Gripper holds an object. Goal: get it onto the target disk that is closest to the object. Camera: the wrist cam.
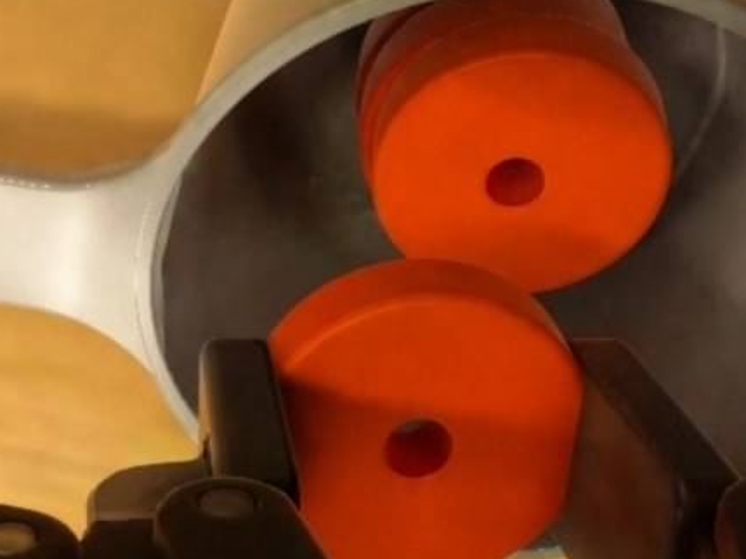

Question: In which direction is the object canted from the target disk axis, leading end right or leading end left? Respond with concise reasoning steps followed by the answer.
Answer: Leading end at (405,405)
10 mm back along its center line: (421,451)
If it were straight, that would be at (404,467)
The difference has a component of 17.9 px right
At about 9.45 px/mm, that's 17.9 / 9.45 = 1.9 mm
Its back end leans asin(1.9 / 10) = 11° that way, so its leading end points left
Final answer: left
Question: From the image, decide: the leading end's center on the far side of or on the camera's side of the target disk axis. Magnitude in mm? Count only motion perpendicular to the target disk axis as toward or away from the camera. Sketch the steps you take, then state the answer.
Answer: Leading end at (405,405), target disk at (518,182)
Gap along the axis ≈ 38.1 mm
Pushed straight on, it lands at (410,209)
Its miss has a component of 21.0 px away from the camera
Scale that way ≈ 6.47 px/mm
Offset = 21.0 / 6.47 = 3.2 mm
Final answer: far side, 3.2 mm
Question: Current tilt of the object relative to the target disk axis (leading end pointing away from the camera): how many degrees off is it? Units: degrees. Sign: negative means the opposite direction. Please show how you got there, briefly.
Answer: If it were straight, the object would be seen about 42° from end-on
It's seen about 31° from end-on
Its back end leans 42 - 31 = 11° towards the camera, so its leading end points away from the camera
Final answer: +11
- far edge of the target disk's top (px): (517,297)
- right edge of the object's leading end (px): (570,385)
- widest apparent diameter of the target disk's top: 303 px
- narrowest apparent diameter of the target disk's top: 241 px
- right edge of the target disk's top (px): (673,173)
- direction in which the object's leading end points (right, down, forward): [0.00, -0.52, 0.85]
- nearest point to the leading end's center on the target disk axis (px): (530,380)
